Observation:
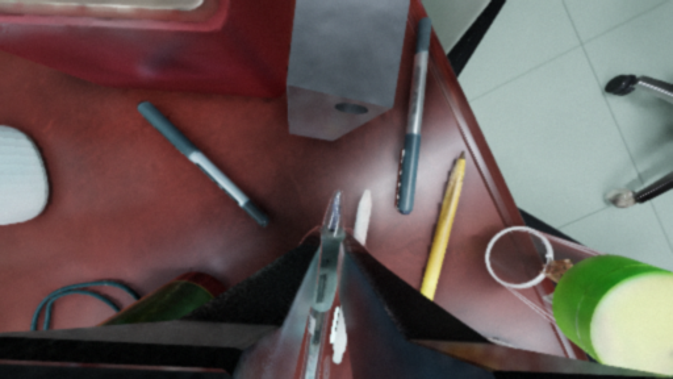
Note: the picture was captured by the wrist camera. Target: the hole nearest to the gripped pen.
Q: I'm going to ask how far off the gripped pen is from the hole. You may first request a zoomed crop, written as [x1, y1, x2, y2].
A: [210, 80, 460, 330]
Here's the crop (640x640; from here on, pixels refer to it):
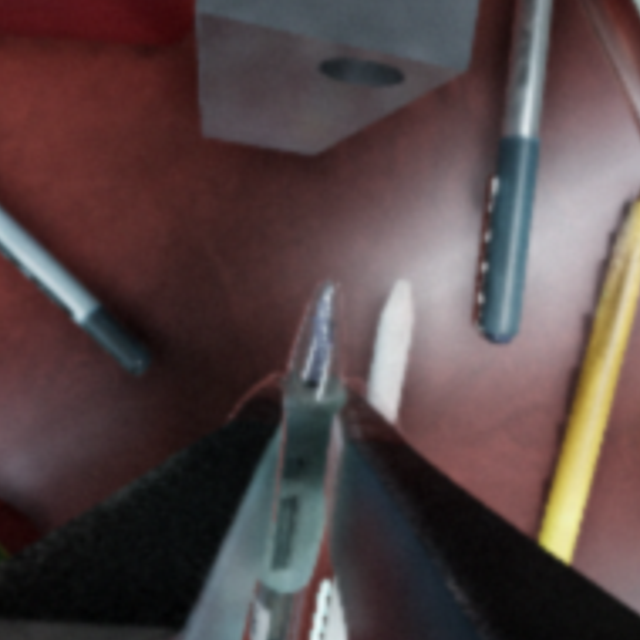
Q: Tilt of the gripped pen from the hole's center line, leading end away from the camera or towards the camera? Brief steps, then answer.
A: Leading end at [329, 281]
50 mm back along its center line: [288, 545]
If it were straight, that would be at [282, 608]
The difference has a component of 52.0 px away from the camera
At about 3.87 px/mm, that's 52.0 / 3.87 = 13.4 mm
Its back end leans asin(13.4 / 50) = 16° that way, so its leading end points towards the camera
=> towards
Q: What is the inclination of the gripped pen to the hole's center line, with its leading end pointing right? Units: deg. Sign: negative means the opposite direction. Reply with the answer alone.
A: 1
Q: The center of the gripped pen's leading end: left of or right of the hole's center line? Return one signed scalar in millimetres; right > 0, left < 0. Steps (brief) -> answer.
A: Leading end at [329, 281], hole at [361, 73]
Gap along the axis ≈ 29.2 mm
Pushed straight in, it lands at [359, 73]
Its miss has a component of 2.4 px left
Scale that way ≈ 7.24 px/mm
Offset = 2.4 / 7.24 = 0.3 mm
=> -0.3
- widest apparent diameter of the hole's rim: 87 px
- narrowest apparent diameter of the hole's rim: 26 px
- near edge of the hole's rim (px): [363, 59]
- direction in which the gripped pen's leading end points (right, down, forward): [0.14, -0.93, -0.35]
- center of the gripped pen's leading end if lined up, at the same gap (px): [331, 281]
